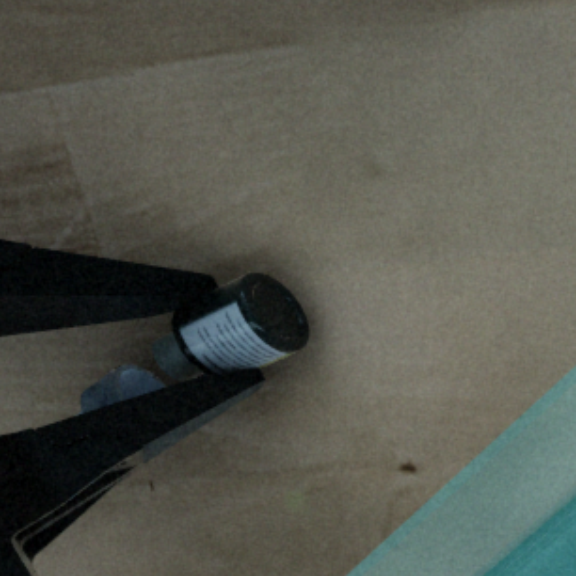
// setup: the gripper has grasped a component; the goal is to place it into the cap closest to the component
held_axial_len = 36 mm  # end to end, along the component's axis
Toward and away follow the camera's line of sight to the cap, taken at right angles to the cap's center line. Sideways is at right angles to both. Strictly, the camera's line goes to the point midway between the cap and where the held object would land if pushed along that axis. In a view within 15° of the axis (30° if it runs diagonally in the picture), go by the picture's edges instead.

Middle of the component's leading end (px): [173, 359]
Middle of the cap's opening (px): [147, 397]
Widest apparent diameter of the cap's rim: 69 px
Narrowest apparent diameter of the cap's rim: 37 px
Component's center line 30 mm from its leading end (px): [260, 319]
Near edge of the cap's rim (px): [129, 406]
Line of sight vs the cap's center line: 50.2°
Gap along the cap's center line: 12.1 mm
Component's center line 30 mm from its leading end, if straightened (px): [266, 317]
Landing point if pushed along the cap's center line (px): [137, 376]
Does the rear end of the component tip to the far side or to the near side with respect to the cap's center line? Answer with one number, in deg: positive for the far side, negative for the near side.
-4.1
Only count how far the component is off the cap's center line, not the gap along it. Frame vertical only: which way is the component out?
Toward the top
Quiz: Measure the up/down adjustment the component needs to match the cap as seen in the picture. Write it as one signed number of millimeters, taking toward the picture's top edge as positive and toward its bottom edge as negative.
-5.1 mm
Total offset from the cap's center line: 5.4 mm
